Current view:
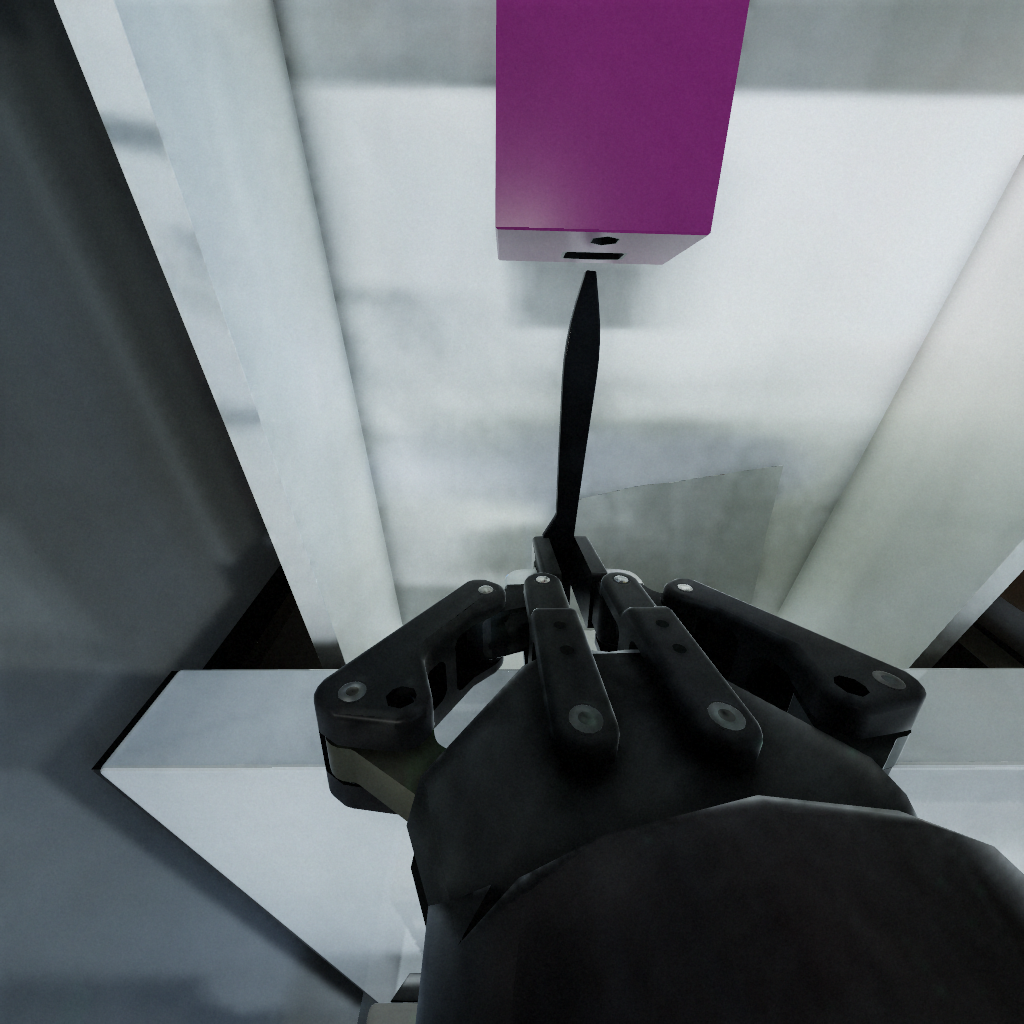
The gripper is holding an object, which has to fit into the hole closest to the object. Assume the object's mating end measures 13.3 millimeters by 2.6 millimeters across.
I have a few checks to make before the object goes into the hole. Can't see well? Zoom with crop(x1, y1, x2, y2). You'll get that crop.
crop(490, 220, 700, 430)
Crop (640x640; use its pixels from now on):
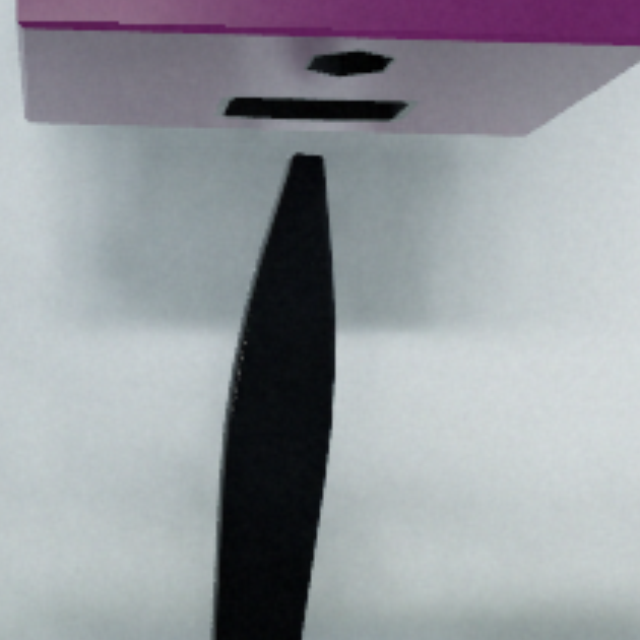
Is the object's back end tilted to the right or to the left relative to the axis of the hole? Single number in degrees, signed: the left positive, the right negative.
1
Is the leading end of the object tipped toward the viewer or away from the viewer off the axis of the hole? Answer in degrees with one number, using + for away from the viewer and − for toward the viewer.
1
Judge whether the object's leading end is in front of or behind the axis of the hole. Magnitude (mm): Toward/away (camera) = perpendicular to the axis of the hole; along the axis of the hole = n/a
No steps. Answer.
0 mm
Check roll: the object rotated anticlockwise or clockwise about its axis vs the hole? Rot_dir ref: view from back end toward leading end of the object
clockwise
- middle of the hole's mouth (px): (313, 109)
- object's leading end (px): (305, 155)
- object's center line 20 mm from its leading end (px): (287, 351)
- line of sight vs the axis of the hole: 77°
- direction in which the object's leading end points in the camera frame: [0.04, -0.94, -0.33]
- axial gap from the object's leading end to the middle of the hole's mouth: 4 mm
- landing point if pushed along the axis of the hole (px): (309, 110)
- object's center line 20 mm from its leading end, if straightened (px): (290, 351)
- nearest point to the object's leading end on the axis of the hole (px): (309, 155)
